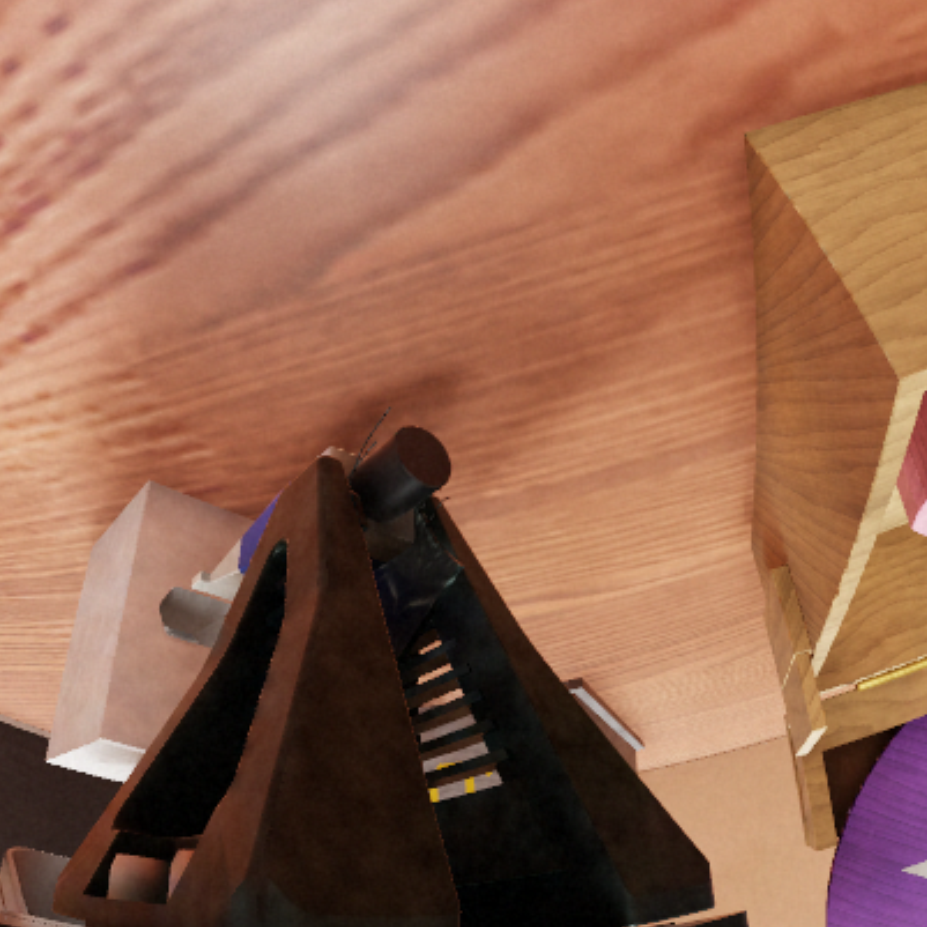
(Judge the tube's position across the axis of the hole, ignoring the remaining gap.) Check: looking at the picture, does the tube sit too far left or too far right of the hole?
Too far left
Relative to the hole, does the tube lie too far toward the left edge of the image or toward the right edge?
It lies too far toward the left edge.
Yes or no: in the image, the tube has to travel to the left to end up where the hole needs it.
No
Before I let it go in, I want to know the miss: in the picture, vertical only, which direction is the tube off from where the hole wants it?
Down
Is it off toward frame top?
No
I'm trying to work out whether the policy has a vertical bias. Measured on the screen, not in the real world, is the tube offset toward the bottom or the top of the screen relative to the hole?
Bottom
